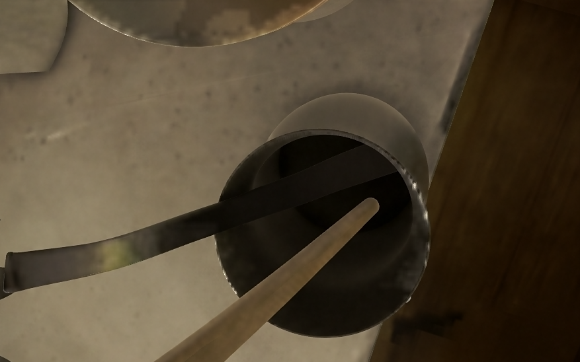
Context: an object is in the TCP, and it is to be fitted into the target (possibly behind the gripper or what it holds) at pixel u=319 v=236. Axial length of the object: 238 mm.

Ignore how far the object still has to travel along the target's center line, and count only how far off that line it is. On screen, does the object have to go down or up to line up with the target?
Down

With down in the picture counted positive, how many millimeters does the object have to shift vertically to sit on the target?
17.5 mm

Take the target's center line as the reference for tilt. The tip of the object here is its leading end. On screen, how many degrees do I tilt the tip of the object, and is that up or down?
6°, up

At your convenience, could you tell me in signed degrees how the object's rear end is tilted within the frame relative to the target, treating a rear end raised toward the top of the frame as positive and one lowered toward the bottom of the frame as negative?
+6°

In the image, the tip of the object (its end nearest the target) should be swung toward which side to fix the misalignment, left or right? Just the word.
left

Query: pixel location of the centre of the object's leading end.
x=371, y=205

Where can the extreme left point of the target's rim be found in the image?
x=216, y=231

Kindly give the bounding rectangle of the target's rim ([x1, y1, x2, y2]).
[216, 131, 427, 335]

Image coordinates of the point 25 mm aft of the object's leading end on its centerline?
x=359, y=215

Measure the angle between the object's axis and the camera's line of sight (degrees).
10

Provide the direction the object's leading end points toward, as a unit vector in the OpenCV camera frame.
[0.29, -0.12, 0.95]

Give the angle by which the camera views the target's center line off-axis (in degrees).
16

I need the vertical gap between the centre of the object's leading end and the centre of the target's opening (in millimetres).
21.8

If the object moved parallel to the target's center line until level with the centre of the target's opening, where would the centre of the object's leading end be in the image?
x=373, y=192

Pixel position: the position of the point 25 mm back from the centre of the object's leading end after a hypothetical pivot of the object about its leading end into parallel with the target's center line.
x=367, y=223
